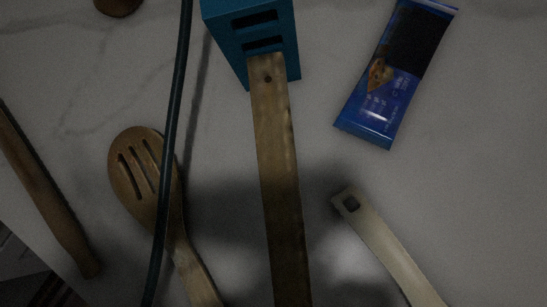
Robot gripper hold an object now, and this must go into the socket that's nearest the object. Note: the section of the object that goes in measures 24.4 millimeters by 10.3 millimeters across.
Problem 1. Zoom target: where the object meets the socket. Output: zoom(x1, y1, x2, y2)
zoom(170, 0, 380, 210)
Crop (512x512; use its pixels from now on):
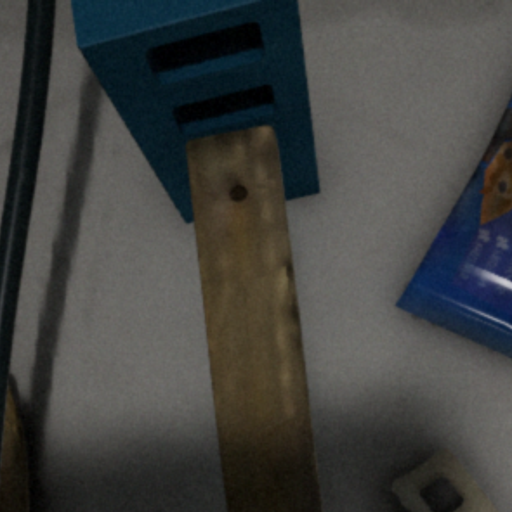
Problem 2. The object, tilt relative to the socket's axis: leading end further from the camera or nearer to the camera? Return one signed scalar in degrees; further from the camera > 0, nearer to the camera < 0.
1
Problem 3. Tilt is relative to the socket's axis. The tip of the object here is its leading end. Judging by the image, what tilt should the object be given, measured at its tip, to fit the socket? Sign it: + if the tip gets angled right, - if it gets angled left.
-4°
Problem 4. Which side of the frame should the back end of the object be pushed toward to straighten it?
Right
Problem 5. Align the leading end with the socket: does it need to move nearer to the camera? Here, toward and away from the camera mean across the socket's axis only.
no
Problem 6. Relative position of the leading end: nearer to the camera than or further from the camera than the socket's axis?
nearer
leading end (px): (231, 139)
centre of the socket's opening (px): (224, 110)
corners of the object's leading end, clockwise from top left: (184, 138), (271, 120), (276, 140), (193, 156)
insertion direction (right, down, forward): [-0.17, -0.96, 0.21]
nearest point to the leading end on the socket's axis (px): (232, 151)
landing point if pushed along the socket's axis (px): (223, 97)
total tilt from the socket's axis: 4°
